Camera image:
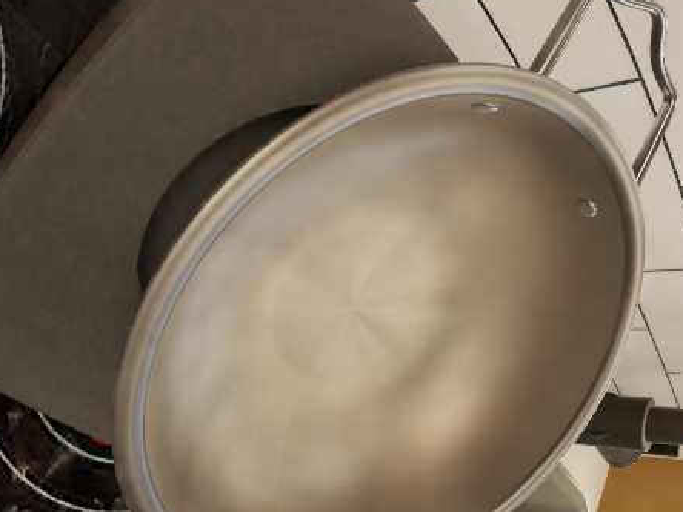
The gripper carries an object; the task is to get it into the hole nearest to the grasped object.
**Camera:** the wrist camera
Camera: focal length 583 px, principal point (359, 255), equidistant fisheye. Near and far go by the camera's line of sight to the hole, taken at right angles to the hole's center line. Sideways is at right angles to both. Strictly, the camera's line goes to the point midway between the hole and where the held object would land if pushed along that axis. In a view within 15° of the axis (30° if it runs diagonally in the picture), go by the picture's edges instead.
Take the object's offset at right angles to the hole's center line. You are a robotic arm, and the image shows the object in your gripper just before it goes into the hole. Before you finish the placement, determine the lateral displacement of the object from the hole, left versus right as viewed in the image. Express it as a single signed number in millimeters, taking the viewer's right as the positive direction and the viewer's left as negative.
+3.4 mm

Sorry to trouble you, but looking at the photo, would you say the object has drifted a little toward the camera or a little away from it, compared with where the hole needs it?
toward

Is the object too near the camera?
Yes

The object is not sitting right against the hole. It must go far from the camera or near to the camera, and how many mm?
Far from the camera, by 1.9 mm.

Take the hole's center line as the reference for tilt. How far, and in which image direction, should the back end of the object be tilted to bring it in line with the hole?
11° to the left

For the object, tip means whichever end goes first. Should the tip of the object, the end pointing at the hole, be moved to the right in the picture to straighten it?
Yes

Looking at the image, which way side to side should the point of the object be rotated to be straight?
Right

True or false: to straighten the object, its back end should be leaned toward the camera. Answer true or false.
false
